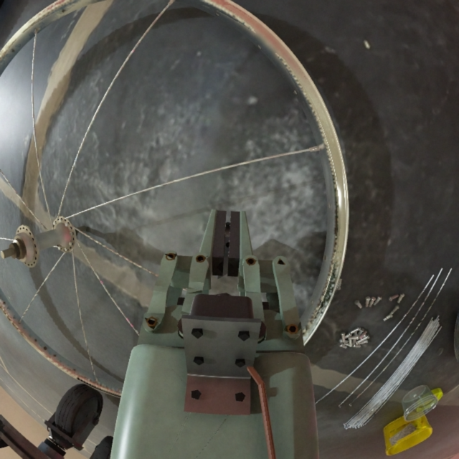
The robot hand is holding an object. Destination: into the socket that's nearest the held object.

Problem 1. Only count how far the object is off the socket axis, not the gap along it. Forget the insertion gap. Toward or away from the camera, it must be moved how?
Toward the camera

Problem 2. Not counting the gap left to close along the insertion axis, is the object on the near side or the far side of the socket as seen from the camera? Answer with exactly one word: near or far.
far

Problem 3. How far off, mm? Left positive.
2.8 mm

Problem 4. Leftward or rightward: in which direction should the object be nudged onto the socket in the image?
Rightward
